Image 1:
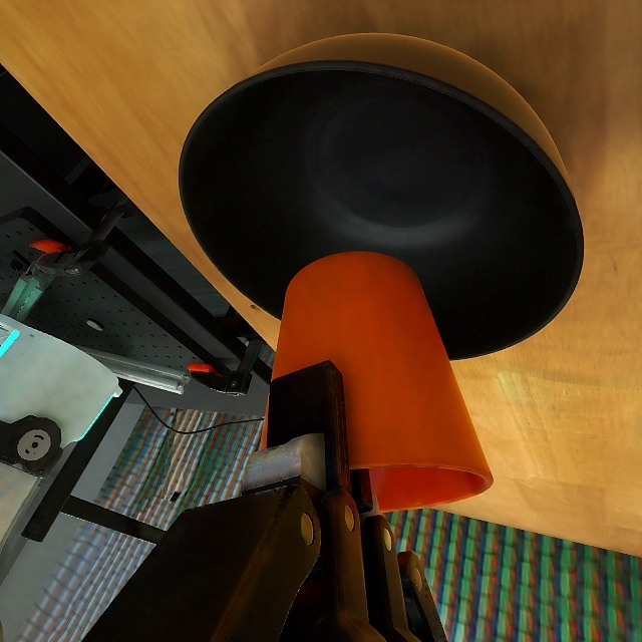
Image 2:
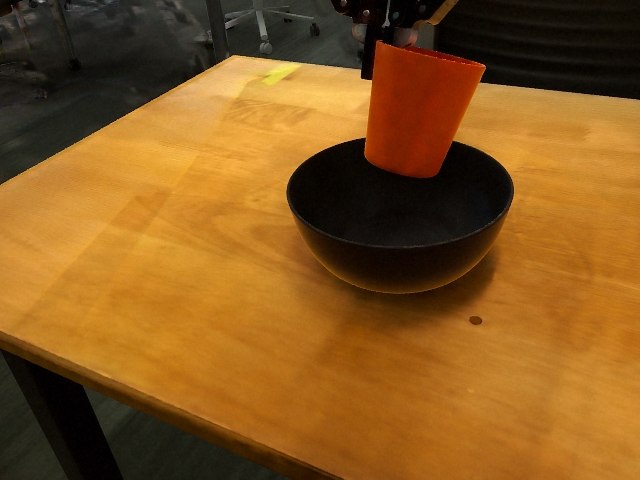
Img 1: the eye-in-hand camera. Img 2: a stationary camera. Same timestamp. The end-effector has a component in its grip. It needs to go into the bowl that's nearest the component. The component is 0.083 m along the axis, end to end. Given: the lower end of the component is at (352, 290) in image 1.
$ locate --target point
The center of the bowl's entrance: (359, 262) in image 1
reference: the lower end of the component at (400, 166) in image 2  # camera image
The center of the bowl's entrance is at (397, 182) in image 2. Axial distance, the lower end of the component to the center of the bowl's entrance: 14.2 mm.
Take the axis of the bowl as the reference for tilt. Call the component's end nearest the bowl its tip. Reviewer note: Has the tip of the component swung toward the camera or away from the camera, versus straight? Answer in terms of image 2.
The tip has swung 14° toward the camera.

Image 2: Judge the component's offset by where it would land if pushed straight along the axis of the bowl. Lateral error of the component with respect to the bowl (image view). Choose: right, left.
Right

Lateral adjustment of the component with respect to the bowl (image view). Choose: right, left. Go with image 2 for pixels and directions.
Left
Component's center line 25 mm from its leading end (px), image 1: (356, 340)
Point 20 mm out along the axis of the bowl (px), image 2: (397, 159)
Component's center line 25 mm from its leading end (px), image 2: (408, 134)
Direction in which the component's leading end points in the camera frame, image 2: [-0.21, 0.90, 0.37]
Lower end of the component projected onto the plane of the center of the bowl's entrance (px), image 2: (400, 182)
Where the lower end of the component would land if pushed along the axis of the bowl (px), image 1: (361, 265)

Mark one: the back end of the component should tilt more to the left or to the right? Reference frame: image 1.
left

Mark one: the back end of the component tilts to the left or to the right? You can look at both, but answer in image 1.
right
